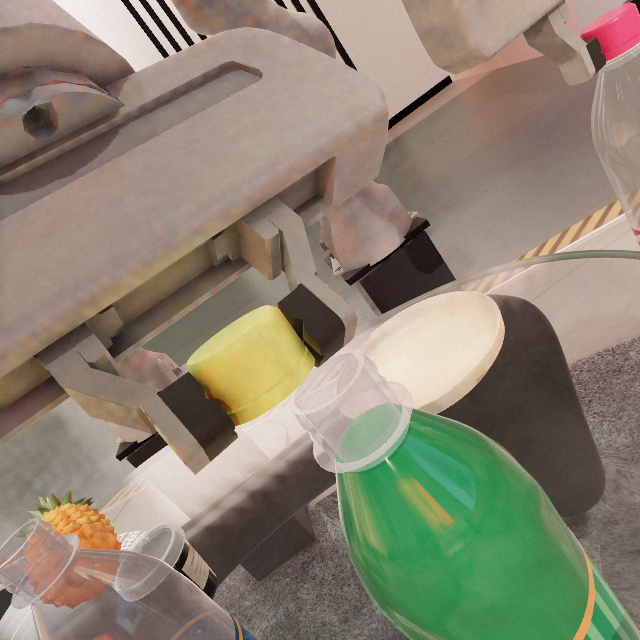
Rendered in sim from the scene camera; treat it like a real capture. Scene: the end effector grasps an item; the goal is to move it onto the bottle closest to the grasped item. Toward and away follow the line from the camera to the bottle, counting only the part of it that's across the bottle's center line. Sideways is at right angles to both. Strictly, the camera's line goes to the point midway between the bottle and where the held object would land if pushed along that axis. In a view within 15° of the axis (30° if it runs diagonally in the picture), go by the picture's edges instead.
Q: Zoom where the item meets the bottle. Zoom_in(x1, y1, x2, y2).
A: zoom_in(140, 240, 420, 520)
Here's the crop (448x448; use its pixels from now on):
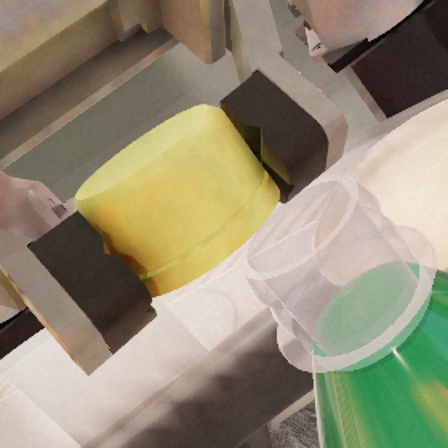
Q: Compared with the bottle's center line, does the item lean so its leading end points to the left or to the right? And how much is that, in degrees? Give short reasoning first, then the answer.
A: Leading end at [205, 238]
10 mm back along its center line: [173, 193]
If it were straight, that would be at [170, 198]
The difference has a component of 4.9 px to the right
At about 5.88 px/mm, that's 4.9 / 5.88 = 0.8 mm
Its tail end leans asin(0.8 / 10) = 5° that way, so its leading end points to the left
Final answer: 5° left
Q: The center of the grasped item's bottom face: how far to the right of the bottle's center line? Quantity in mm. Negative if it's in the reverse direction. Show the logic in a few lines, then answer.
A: Leading end at [205, 238], bottle at [297, 224]
Gap along the axis ≈ 6.2 mm
Pushed straight on, it lands at [227, 262]
Its miss has a component of 78.4 px to the left
Scale that way ≈ 5.75 px/mm
Offset = 78.4 / 5.75 = 13.6 mm
Final answer: -13.6
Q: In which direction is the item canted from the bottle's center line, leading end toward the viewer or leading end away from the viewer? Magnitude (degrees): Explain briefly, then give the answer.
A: If it were straight, the item would be seen about 68° from end-on
It's seen about 73° from end-on
Its tail end leans 73 - 68 = 5° away from the viewer, so its leading end points toward the viewer
Final answer: 5° toward
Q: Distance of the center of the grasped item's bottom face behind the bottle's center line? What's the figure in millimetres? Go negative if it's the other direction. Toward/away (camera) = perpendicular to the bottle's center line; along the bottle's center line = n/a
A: 7.1
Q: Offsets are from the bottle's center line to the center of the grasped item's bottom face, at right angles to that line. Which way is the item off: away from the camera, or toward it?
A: away
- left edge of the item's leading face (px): [132, 291]
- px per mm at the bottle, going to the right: 5.8
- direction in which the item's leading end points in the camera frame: [0.54, 0.81, 0.24]
